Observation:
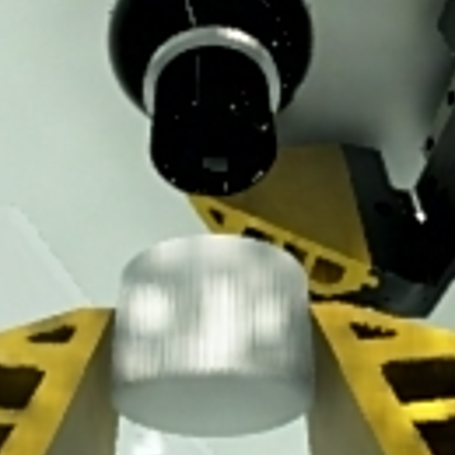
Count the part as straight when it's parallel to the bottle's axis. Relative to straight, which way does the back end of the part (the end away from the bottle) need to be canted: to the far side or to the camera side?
Camera side
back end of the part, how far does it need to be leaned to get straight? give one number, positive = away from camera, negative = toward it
-8°
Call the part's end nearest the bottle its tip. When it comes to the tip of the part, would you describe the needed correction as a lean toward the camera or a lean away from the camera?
Away
